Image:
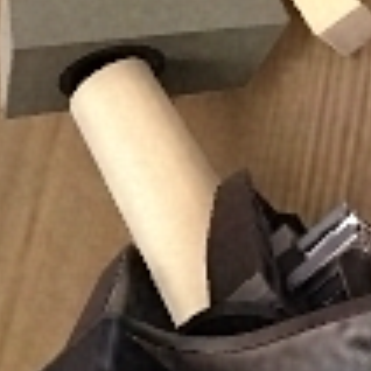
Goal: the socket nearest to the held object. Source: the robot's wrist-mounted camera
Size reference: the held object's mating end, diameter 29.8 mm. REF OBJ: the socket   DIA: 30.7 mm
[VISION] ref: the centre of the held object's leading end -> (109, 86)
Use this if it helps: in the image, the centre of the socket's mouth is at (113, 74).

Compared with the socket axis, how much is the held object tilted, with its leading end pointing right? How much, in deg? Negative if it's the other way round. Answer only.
-16

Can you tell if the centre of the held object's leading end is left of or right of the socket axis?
left

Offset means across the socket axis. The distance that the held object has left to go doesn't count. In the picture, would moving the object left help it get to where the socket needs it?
No

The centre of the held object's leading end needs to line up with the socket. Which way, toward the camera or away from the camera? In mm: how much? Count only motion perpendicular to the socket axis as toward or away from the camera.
Can't tell exactly from this view: probably between 2.0 mm toward and 9.0 mm away. A closer look or another angle would help.

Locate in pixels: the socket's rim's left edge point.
(69, 85)

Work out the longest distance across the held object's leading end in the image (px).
90 px

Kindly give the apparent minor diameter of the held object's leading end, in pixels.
40 px

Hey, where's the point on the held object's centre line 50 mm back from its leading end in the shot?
(187, 227)

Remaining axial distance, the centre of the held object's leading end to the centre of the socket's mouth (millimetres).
4.6 mm

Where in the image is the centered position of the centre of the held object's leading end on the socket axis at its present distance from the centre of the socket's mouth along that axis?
(116, 86)

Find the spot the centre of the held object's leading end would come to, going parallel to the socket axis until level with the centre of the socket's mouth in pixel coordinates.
(107, 74)
